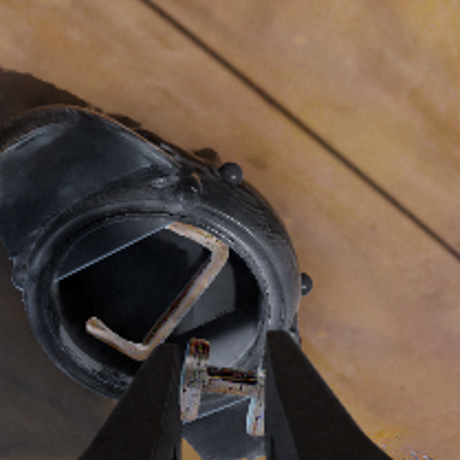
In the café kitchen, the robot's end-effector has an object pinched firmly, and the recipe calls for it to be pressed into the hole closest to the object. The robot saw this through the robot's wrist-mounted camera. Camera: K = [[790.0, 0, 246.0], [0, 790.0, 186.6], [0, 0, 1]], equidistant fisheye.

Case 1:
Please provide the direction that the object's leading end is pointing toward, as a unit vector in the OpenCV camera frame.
[-0.03, -0.35, 0.94]
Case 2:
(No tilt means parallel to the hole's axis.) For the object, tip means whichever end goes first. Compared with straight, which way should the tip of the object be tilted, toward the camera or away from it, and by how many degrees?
Toward the camera, 7°
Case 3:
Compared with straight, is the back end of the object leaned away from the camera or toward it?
Toward the camera
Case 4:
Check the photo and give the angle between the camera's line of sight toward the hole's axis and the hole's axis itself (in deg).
38 degrees
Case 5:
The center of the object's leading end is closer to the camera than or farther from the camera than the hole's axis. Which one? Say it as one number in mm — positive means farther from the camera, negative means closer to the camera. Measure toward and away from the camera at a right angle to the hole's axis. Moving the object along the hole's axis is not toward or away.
-1.6
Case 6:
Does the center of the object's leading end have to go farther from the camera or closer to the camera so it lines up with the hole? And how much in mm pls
farther, 1.6 mm
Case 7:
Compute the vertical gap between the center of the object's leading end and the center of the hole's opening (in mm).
17.1 mm
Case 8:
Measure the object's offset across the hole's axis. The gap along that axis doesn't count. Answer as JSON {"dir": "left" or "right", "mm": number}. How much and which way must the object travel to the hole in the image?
{"dir": "left", "mm": 12.4}
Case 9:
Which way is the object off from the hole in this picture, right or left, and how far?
Right, 12.4 mm
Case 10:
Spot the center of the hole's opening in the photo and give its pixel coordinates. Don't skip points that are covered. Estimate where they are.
[155, 312]
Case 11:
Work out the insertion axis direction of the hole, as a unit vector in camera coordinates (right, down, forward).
[0.01, -0.47, 0.88]
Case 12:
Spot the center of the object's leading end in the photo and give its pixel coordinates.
[228, 381]
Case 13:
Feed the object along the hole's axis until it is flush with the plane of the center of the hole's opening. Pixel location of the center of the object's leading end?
[230, 312]
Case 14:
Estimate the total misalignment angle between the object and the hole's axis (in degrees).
8 degrees
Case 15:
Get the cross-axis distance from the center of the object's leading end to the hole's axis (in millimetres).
12.5 mm
